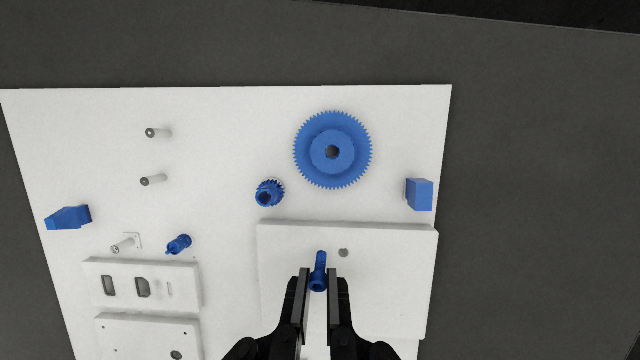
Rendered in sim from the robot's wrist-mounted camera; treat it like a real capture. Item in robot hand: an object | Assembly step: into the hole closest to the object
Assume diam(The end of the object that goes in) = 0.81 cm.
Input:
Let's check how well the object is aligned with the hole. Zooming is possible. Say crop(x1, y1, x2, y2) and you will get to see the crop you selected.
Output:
crop(270, 200, 370, 300)
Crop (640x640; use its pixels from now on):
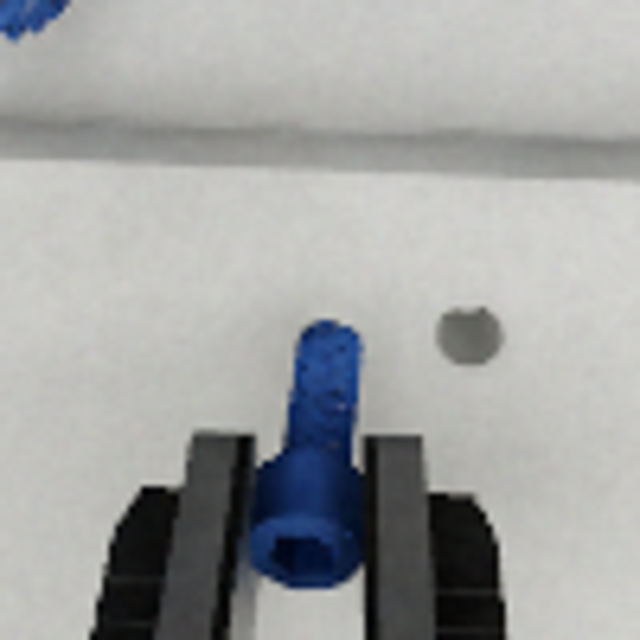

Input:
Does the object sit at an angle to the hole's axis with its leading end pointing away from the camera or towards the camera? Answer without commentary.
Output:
Towards

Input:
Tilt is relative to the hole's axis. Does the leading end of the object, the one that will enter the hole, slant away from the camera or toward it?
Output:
toward

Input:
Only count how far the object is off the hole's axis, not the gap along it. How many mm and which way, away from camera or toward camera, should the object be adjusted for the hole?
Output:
5.1 mm away from the camera.

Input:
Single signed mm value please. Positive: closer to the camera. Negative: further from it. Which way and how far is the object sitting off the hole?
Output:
5.1

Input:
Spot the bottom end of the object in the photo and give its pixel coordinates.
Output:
(330, 340)

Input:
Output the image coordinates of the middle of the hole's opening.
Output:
(469, 336)

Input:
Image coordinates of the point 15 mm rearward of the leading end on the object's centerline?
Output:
(318, 444)

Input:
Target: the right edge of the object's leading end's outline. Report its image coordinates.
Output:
(364, 342)

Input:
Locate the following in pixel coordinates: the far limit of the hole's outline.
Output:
(468, 366)

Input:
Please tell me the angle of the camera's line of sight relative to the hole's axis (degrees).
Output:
31

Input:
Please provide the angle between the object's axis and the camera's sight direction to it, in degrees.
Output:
49

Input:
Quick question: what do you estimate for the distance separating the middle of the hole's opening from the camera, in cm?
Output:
18.2 cm

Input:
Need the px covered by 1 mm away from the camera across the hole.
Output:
6.9

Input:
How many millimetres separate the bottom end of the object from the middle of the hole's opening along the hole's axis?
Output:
10.7 mm

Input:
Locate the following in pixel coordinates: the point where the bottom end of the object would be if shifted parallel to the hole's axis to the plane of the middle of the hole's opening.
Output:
(335, 295)

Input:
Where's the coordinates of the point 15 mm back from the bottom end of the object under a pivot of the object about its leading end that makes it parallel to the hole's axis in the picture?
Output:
(322, 414)
